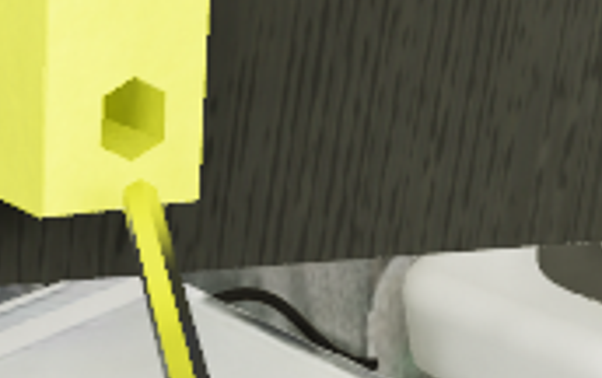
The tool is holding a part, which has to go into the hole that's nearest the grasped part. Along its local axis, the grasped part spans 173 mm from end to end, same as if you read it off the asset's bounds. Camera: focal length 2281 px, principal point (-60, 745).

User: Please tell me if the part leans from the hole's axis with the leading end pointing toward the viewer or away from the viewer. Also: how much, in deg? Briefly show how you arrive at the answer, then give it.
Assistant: Leading end at (139, 194)
50 mm back along its center line: (171, 346)
If it were straight, that would be at (368, 289)
The difference has a component of 132.4 px toward the viewer
At about 7.46 px/mm, that's 132.4 / 7.46 = 17.7 mm
Its rear end leans asin(17.7 / 50) = 21° that way, so its leading end points away from the viewer
=> away, 21°
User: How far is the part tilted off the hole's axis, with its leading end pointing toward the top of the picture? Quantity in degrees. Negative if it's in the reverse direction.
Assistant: 15
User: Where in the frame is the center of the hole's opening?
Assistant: (133, 119)
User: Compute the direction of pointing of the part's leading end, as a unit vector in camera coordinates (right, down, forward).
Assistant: [0.00, -0.53, 0.85]
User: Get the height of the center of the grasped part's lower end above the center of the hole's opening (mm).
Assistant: 5.9 mm
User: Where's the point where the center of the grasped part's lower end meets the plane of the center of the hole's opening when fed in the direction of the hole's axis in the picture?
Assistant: (116, 184)
